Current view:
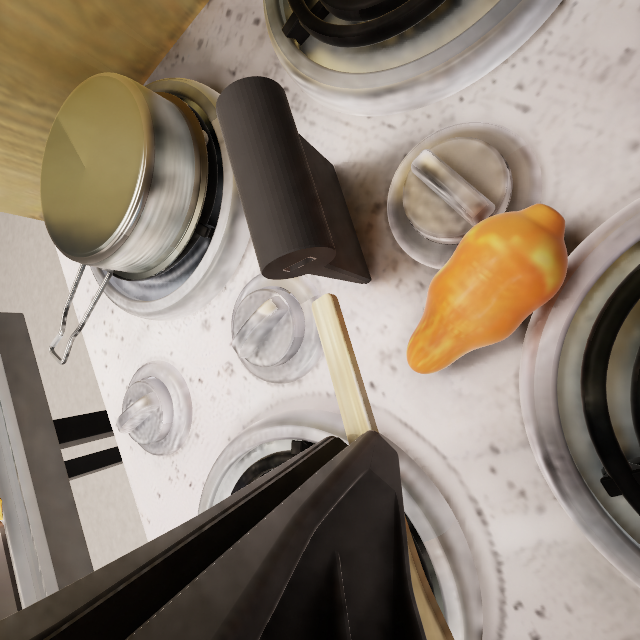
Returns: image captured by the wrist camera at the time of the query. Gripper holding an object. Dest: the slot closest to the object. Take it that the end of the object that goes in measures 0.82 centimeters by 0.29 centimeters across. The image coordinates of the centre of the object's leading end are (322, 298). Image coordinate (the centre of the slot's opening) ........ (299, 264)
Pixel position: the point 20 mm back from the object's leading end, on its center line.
(341, 363)
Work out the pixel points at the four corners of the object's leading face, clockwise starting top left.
(309, 304), (329, 291), (335, 293), (316, 305)
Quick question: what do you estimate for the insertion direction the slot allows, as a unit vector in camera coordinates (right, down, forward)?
[-0.28, -0.94, 0.18]
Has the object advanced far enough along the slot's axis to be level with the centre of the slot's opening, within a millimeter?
No
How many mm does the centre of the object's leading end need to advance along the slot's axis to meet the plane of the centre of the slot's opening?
11.9 mm
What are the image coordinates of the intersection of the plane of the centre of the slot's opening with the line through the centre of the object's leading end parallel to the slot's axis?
(310, 260)
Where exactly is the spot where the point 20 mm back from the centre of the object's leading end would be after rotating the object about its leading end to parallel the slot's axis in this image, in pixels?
(342, 365)
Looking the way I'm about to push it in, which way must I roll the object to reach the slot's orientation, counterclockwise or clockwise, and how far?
Clockwise, 10°.
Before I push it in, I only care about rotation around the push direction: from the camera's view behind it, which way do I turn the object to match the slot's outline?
Clockwise
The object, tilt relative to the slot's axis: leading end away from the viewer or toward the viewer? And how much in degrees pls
Away, 12 degrees
